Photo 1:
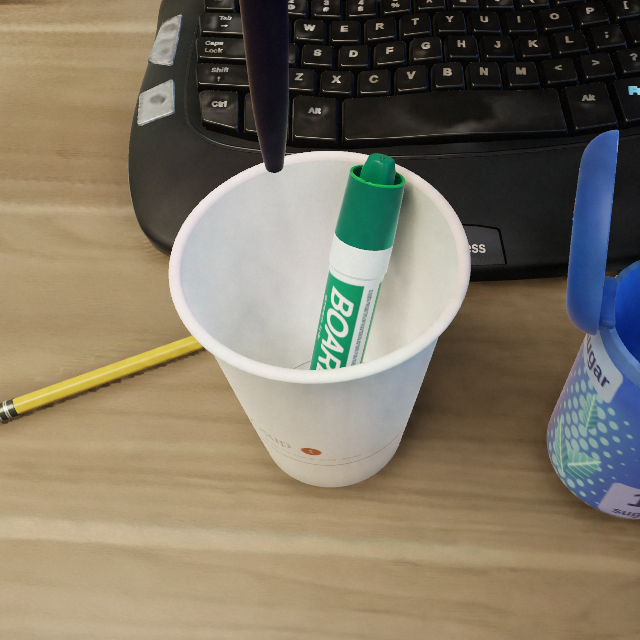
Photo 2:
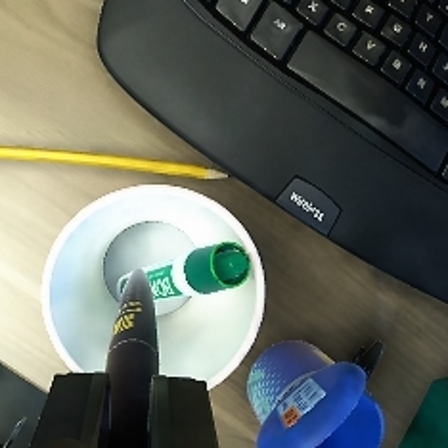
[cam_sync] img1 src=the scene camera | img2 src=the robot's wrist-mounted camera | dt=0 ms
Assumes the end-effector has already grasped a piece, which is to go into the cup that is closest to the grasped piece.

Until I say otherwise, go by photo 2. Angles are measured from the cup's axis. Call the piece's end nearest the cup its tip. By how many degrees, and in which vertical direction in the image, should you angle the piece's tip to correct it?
8° down
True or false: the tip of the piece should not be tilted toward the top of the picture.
True
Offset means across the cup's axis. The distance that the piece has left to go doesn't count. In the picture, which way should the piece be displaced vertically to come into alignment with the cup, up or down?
Down
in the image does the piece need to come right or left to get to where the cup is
right
